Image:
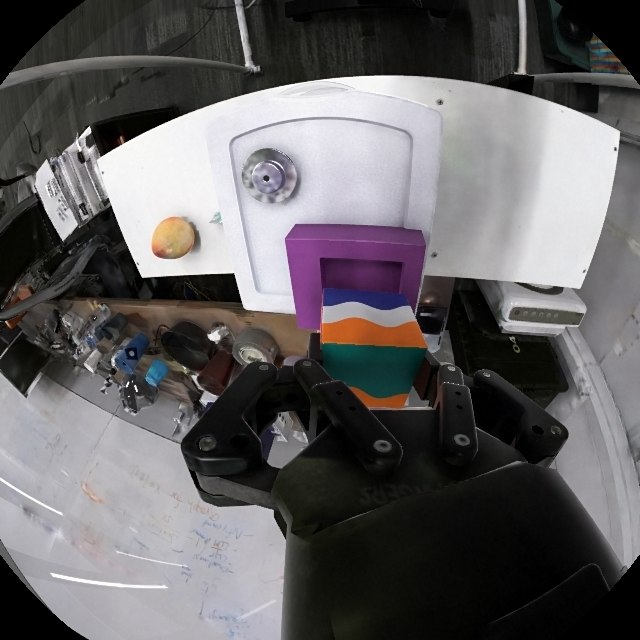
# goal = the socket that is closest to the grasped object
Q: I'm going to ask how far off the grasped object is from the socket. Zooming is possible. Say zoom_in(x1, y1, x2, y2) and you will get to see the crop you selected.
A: zoom_in(250, 200, 490, 440)
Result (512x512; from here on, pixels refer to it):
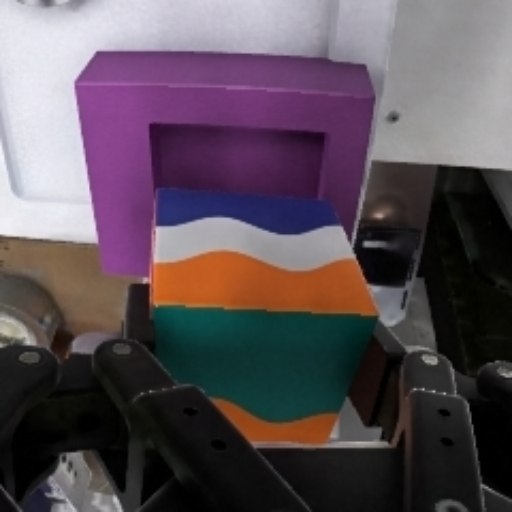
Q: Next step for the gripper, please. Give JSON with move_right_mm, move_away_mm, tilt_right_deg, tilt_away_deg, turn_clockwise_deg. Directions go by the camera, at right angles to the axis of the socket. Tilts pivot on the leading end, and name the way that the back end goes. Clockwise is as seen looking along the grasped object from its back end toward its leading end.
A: {"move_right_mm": -1.8, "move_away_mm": -6.8, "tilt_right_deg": -9, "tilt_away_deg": 7, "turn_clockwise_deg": -6}
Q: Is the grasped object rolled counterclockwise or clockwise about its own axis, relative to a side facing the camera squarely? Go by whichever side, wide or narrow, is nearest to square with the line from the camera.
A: Clockwise
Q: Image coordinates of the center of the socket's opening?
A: (237, 201)
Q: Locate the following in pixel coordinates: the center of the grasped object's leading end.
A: (233, 264)
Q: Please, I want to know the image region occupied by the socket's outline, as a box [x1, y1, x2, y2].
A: [148, 122, 330, 270]
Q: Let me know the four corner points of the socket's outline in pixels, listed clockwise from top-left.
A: (148, 122), (330, 132), (311, 270), (158, 258)
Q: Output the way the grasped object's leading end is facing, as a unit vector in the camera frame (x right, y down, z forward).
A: [0.03, -0.58, 0.82]
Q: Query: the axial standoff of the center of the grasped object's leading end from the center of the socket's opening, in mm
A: 27.4 mm
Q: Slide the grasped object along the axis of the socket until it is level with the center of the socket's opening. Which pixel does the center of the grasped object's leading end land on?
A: (240, 216)
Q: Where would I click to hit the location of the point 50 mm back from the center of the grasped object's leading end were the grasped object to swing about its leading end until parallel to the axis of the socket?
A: (217, 383)
